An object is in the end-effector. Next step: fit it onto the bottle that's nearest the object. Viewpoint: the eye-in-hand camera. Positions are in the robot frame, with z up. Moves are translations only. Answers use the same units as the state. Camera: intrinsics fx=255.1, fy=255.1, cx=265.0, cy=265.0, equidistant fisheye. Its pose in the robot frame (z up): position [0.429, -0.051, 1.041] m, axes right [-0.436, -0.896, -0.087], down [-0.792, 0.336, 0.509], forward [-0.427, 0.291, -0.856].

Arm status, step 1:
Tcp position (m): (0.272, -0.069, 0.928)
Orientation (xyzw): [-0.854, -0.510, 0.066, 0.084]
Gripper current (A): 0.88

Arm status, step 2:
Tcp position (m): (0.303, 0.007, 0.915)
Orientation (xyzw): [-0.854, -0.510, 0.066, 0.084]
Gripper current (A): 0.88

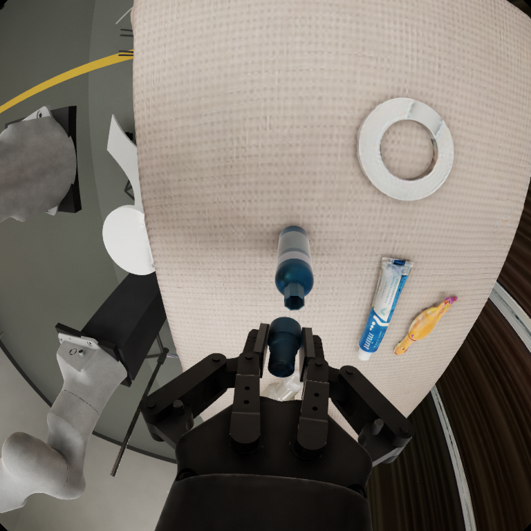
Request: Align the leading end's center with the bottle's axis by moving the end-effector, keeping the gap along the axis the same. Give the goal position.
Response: (0.299, 0.001, 0.915)
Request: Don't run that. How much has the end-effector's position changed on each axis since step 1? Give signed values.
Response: (0.031, 0.076, -0.013)
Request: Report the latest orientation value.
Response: [-0.854, -0.510, 0.066, 0.084]
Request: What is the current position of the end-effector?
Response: (0.303, 0.007, 0.915)
